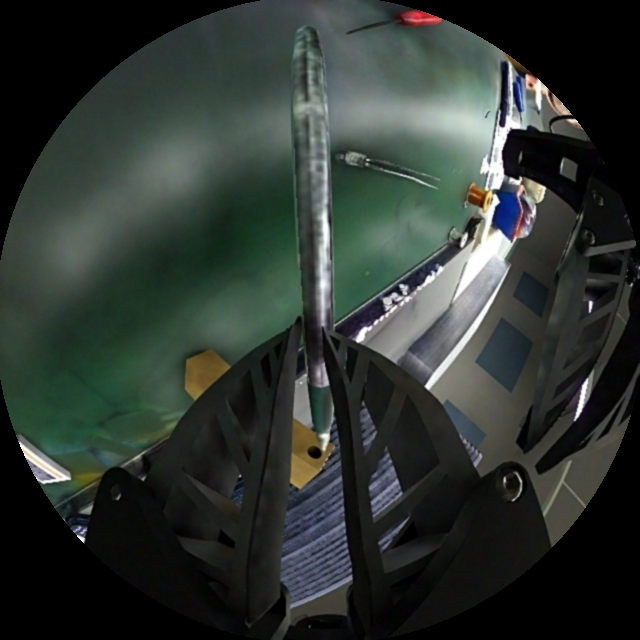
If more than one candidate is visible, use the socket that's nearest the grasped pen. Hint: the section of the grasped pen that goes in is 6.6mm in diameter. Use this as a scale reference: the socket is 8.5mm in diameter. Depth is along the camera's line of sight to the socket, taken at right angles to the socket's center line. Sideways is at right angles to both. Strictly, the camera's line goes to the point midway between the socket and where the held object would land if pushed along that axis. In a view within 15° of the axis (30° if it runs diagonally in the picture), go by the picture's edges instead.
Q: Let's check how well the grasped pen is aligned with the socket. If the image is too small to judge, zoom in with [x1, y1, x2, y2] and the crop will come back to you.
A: [280, 400, 380, 500]
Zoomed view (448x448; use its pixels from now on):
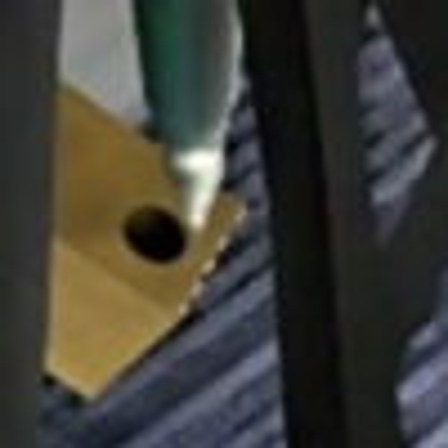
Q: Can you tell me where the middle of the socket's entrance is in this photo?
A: (155, 234)
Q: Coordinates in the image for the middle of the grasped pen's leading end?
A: (197, 231)
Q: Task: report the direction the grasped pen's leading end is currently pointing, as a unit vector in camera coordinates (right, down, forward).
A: [0.04, 0.90, 0.43]
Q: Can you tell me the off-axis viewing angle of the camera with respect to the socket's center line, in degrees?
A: 37°
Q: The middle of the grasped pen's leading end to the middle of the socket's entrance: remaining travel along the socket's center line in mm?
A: 3.1 mm
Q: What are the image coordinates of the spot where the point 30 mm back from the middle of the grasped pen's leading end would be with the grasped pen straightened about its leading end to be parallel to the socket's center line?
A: (318, 94)
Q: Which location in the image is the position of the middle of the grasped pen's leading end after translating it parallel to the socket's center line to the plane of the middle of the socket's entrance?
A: (186, 242)
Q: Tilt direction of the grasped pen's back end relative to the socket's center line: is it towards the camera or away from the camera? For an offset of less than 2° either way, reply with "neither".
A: towards
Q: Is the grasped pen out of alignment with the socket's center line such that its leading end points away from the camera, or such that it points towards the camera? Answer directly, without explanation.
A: away
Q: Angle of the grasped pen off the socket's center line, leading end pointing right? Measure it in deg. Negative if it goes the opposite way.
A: 21
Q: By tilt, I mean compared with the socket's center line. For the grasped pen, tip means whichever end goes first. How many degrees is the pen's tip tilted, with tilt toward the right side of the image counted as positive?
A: 21°
